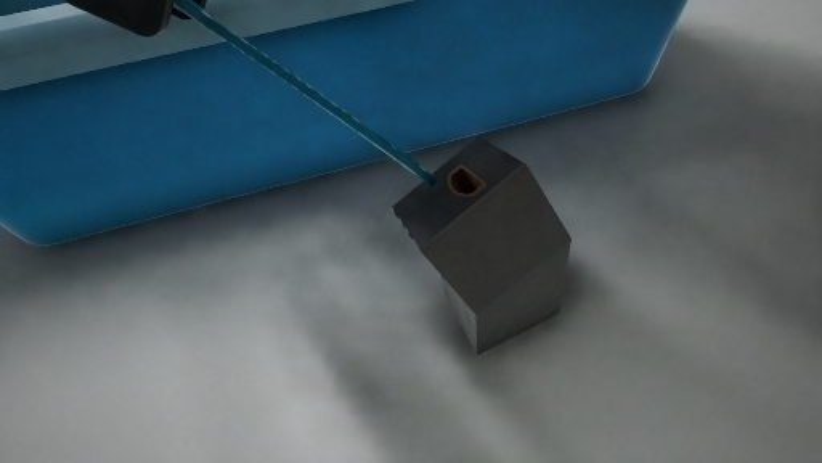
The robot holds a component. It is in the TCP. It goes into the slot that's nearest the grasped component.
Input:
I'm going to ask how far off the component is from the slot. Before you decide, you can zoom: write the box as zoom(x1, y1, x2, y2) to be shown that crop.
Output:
zoom(310, 10, 550, 250)
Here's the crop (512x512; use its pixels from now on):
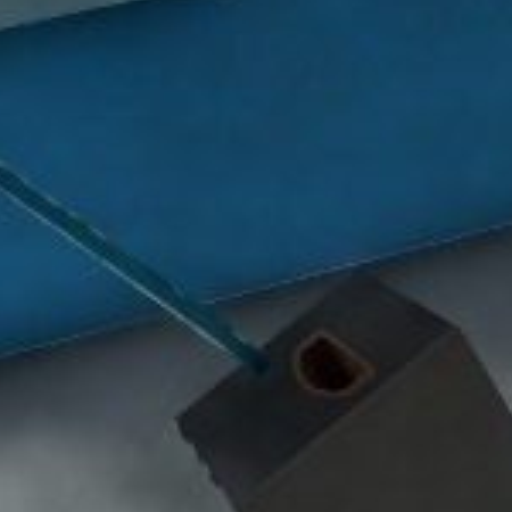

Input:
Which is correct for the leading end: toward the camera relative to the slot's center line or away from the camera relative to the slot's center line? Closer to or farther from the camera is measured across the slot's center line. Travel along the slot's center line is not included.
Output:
Away

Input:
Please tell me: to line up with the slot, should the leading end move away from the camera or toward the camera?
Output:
Toward

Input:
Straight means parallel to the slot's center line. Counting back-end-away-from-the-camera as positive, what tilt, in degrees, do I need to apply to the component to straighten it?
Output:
-8 degrees

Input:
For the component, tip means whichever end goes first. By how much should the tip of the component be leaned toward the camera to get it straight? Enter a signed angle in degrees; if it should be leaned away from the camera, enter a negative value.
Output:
-8°

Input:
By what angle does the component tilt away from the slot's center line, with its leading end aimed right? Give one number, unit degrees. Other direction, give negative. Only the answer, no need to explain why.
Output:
19

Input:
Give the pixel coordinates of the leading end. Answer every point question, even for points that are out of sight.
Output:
[265, 367]

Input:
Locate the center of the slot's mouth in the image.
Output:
[325, 366]

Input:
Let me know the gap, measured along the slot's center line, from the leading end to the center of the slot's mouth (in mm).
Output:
2.6

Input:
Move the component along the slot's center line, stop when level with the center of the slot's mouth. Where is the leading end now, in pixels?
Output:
[275, 380]

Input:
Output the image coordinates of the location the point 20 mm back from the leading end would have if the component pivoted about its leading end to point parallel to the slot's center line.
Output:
[183, 259]

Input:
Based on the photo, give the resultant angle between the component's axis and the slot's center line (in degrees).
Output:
20
